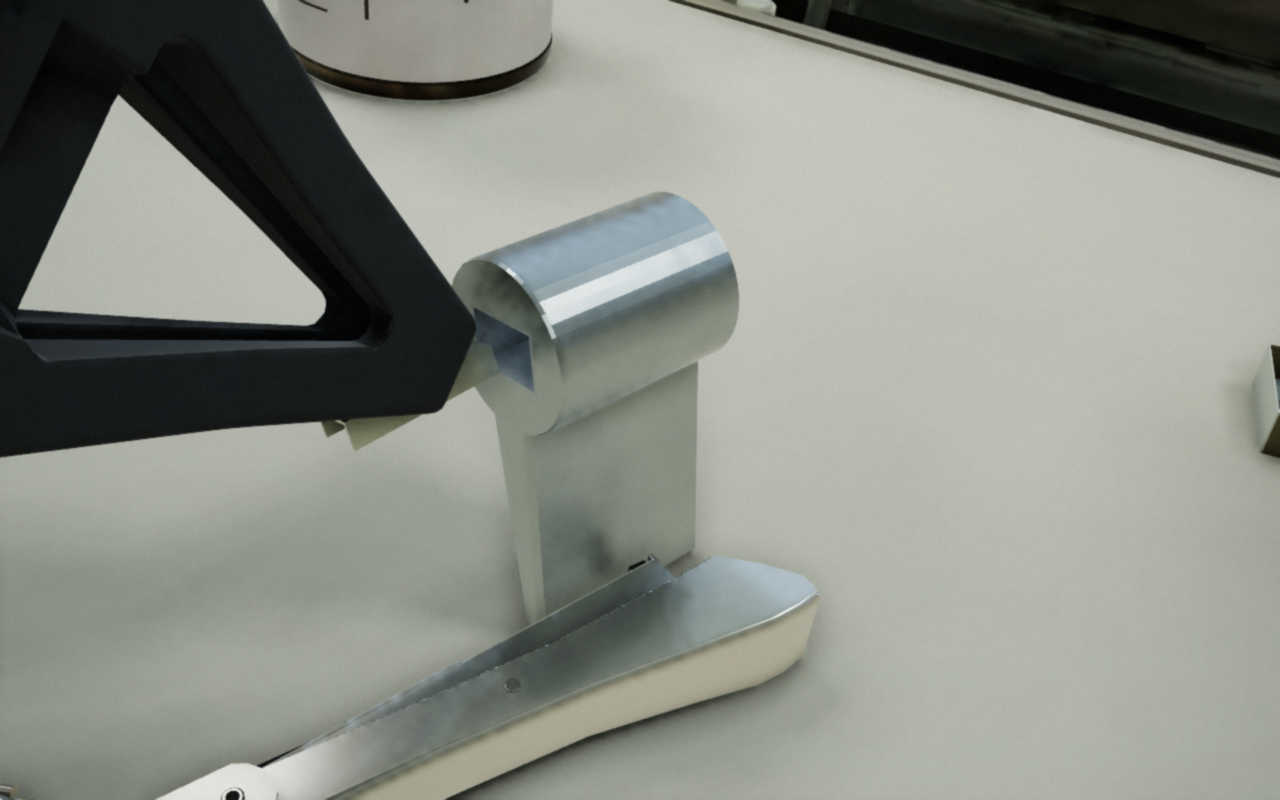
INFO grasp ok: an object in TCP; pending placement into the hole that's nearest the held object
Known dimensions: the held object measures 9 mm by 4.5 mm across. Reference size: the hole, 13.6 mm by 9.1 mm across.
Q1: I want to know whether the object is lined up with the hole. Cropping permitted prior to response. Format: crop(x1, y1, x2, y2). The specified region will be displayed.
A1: crop(340, 170, 650, 480)
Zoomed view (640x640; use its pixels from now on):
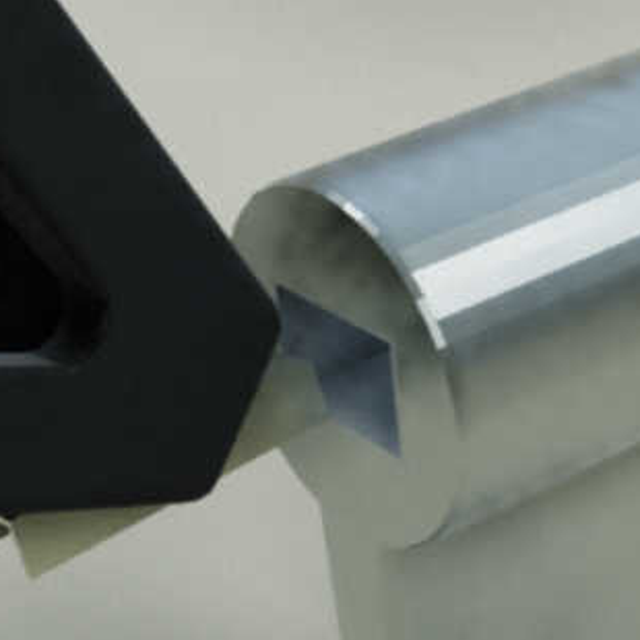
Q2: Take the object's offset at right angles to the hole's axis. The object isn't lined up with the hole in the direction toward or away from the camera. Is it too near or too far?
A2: Too far
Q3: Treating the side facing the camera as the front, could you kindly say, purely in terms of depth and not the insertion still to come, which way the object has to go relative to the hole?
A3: Toward the front
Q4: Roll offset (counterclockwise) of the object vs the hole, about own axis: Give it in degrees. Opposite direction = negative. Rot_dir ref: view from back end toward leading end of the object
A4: 11
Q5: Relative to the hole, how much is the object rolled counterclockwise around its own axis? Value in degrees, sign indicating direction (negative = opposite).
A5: 11
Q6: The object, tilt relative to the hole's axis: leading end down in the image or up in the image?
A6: up
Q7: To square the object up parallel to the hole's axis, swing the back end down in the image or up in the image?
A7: up
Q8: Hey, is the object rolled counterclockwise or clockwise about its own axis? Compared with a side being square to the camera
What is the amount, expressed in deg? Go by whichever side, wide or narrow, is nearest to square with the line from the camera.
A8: clockwise, 23 deg
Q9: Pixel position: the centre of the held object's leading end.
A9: (286, 379)
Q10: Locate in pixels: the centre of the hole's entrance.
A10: (337, 369)
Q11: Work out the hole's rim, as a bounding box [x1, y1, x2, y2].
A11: [275, 283, 400, 457]
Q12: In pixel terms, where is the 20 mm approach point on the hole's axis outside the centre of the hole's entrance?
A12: (96, 471)
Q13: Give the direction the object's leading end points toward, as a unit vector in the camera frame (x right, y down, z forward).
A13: [0.73, -0.44, 0.52]
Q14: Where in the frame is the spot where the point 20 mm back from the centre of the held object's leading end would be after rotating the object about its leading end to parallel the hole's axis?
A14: (46, 480)
